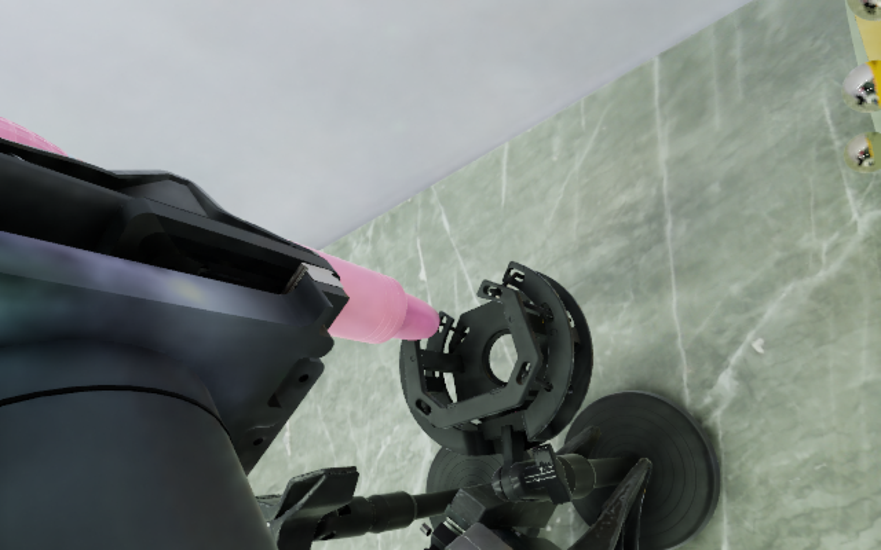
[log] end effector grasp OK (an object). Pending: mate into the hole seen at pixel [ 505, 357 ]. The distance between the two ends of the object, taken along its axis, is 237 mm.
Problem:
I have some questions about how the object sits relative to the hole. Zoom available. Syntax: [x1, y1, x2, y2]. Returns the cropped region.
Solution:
[330, 190, 570, 430]
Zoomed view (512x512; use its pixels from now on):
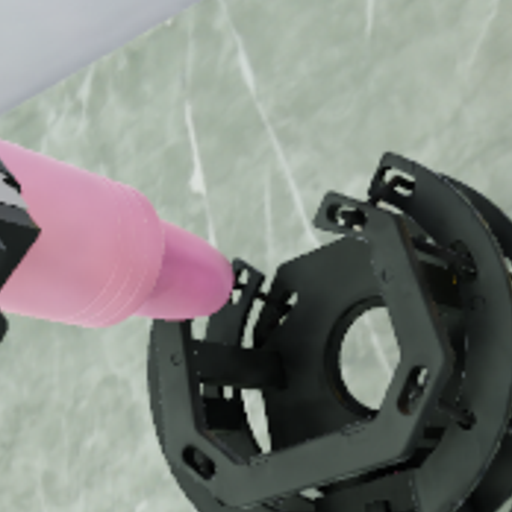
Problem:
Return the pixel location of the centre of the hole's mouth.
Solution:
(374, 357)
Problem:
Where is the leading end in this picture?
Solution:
(208, 283)
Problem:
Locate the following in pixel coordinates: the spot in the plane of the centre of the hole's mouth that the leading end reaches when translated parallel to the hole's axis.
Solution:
(326, 313)
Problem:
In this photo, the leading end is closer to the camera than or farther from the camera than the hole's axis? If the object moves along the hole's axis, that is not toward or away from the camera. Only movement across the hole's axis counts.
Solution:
Farther
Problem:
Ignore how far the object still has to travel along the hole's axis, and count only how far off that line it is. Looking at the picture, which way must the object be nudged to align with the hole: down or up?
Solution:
Down
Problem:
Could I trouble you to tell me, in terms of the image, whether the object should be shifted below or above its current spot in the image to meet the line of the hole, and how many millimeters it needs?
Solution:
Below, 8.5 mm
